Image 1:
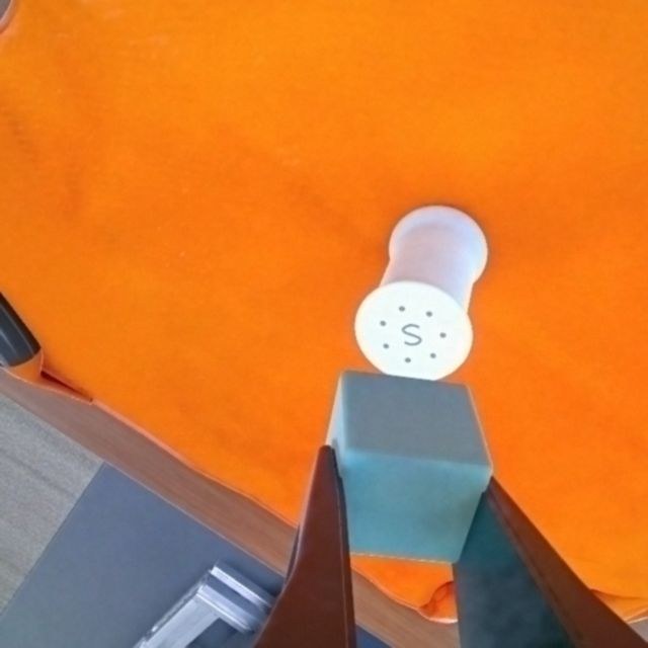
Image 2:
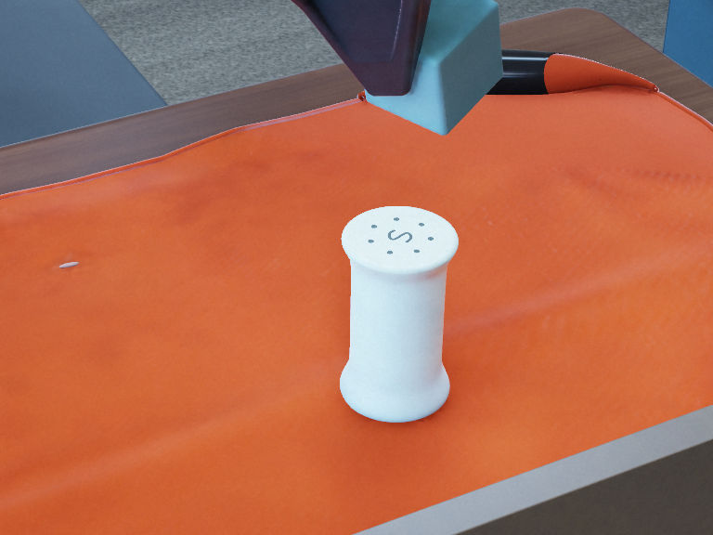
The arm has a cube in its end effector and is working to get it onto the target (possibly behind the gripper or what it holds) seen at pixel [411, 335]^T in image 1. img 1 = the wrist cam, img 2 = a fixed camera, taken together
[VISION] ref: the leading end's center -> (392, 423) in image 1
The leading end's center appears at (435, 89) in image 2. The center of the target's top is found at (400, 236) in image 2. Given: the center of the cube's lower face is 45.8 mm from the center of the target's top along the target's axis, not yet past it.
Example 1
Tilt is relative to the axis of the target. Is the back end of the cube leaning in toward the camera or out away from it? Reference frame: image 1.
toward

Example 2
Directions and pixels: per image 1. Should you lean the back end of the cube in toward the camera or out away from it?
away

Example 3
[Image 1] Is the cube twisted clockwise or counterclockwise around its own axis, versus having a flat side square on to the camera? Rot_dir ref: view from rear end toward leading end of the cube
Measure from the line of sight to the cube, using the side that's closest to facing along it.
Clockwise

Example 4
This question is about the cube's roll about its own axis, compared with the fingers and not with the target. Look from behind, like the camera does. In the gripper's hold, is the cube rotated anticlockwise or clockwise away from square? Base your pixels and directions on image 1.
It's rotated clockwise by 2 degrees.

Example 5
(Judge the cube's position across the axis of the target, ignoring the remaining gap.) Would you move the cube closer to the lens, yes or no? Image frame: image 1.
No

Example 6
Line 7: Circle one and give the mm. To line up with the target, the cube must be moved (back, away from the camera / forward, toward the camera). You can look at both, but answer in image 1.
Back, away from the camera, 10 mm
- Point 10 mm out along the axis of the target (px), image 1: (405, 357)
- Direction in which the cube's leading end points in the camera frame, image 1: [-0.02, -0.53, 0.85]
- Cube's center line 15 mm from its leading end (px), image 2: (429, 41)
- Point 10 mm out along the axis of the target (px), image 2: (401, 202)
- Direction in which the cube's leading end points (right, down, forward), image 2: [0.12, 0.65, 0.75]
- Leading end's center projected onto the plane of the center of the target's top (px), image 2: (427, 252)
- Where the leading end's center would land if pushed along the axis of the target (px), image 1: (426, 304)
